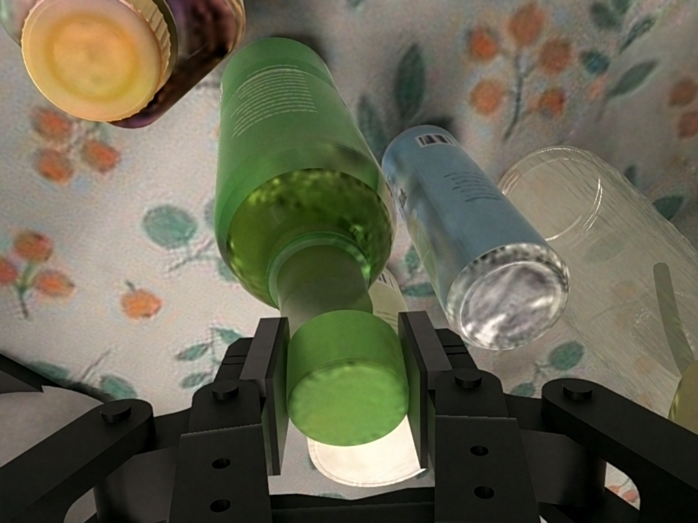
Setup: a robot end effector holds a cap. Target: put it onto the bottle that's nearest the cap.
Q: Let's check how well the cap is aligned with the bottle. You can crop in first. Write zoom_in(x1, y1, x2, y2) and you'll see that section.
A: zoom_in(230, 220, 450, 440)
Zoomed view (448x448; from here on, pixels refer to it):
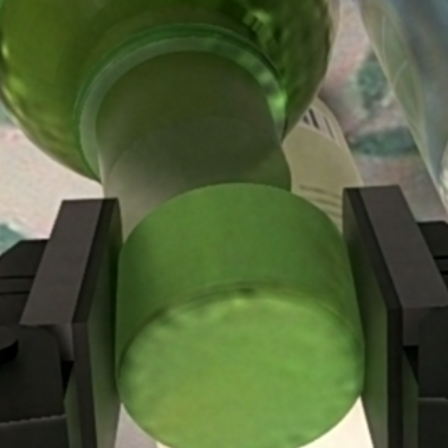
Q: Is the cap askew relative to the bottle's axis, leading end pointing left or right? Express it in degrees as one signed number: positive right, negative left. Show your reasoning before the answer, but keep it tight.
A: Leading end at (233, 274)
10 mm back along its center line: (238, 332)
If it were straight, that would be at (246, 330)
The difference has a component of 8.2 px left
At about 8.49 px/mm, that's 8.2 / 8.49 = 1.0 mm
Its back end leans asin(1.0 / 10) = 6° that way, so its leading end points right
Final answer: 6
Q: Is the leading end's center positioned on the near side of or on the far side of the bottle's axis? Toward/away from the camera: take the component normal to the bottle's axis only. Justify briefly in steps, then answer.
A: Leading end at (233, 274), bottle at (199, 194)
Gap along the axis ≈ 19.1 mm
Pushed straight on, it lands at (211, 182)
Its miss has a component of 9.0 px to the near side
Scale that way ≈ 5.75 px/mm
Offset = 9.0 / 5.75 = 1.6 mm
Final answer: near side
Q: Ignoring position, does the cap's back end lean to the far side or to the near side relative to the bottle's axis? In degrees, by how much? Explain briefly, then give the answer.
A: Leading end at (233, 274)
10 mm back along its center line: (238, 332)
If it were straight, that would be at (246, 330)
The difference has a component of 0.2 px to the far side
At about 6.15 px/mm, that's 0.2 / 6.15 = 0.0 mm
Its back end leans asin(0.0 / 10) = 0° that way
Final answer: 0°
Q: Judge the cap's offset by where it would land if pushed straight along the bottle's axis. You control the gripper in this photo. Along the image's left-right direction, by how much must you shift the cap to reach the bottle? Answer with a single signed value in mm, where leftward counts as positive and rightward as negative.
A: +2.0 mm
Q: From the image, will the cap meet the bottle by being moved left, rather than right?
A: Yes
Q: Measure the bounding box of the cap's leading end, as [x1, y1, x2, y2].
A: [115, 181, 349, 358]
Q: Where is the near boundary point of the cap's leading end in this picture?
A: (212, 183)
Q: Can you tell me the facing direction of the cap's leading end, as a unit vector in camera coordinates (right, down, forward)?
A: [-0.07, -0.55, 0.83]
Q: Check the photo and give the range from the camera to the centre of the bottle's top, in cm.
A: 17.4 cm
